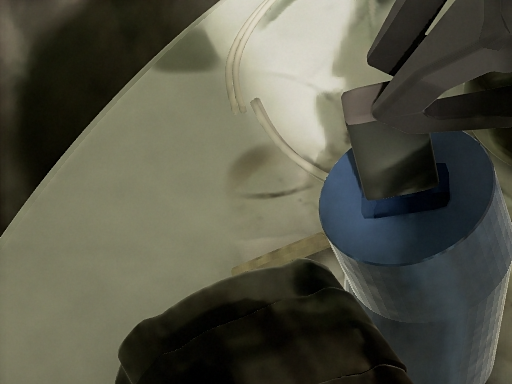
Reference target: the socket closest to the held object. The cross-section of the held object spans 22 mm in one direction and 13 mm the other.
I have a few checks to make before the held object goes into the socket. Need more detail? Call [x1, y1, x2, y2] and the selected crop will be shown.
[320, 110, 510, 300]
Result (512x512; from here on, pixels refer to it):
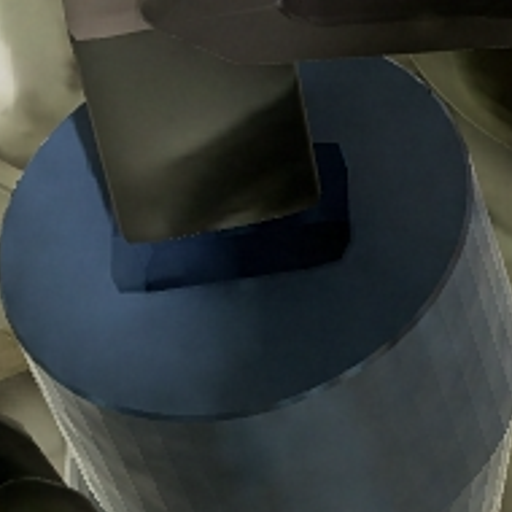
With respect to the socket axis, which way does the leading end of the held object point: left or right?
left
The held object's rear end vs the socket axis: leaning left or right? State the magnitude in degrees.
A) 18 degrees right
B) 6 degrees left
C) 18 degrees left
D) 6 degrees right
D
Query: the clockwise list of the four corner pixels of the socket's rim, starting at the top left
(112,174), (346,136), (350,262), (110,298)
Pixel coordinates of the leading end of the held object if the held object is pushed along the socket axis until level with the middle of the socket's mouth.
(226,216)
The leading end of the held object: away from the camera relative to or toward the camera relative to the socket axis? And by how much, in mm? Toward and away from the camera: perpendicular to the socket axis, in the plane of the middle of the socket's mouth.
away, 0.2 mm
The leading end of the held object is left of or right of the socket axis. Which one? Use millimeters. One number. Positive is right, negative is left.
-0.2
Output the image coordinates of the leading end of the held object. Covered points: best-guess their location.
(216,189)
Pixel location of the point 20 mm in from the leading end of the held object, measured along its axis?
(189,71)
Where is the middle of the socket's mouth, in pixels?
(229,217)
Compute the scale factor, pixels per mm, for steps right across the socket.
9.2
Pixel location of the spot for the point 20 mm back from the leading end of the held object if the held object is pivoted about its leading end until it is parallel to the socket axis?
(169,72)
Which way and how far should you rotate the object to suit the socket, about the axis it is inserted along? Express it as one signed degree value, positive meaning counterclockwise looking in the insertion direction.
-8°
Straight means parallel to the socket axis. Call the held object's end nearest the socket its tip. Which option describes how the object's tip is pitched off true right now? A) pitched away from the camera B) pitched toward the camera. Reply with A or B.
A
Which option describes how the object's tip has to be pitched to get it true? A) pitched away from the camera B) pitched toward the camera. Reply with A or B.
B
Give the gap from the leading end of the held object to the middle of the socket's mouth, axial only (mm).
4.9 mm
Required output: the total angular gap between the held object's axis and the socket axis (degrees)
6 degrees
